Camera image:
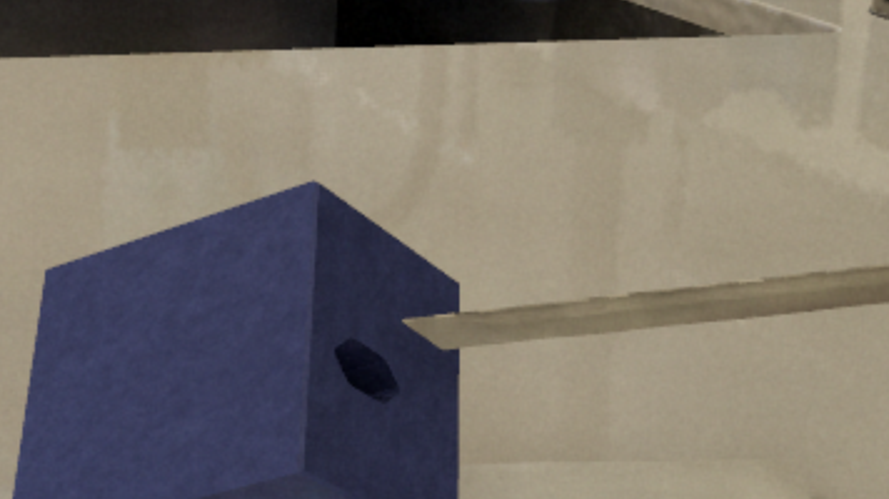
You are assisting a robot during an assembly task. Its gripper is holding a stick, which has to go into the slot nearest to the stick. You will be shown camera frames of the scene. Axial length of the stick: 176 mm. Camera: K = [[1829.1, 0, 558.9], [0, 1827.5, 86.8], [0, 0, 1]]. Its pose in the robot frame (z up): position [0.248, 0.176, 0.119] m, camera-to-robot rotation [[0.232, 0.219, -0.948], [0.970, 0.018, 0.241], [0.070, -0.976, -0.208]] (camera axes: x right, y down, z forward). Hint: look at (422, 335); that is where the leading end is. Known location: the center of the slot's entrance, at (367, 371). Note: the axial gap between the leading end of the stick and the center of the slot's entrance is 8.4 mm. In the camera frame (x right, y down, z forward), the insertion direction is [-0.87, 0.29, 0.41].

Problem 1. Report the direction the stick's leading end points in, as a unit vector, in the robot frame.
[-0.60, -0.74, -0.30]

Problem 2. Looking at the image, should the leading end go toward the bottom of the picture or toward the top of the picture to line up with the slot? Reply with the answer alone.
Down

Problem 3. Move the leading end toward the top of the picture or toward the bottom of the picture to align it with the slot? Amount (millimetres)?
Down, 2 mm

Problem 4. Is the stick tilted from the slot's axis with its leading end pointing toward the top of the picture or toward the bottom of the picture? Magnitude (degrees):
Up, 8°

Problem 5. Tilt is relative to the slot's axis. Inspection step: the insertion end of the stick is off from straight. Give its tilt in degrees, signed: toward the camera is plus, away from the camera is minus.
-2°

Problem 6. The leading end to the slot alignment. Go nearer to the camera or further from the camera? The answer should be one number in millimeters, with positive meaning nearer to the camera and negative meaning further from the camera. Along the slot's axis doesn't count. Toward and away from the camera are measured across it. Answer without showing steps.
-1

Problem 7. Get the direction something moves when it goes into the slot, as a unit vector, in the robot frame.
[-0.52, -0.74, -0.43]
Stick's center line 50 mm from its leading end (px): (855, 288)
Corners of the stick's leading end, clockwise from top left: (402, 319), (442, 348), (442, 350), (402, 321)
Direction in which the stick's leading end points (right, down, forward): [-0.88, 0.15, 0.45]
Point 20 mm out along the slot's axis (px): (520, 328)
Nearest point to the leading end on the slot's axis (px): (430, 353)
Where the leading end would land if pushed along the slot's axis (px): (359, 352)
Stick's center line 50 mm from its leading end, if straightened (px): (845, 216)
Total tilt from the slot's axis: 8°
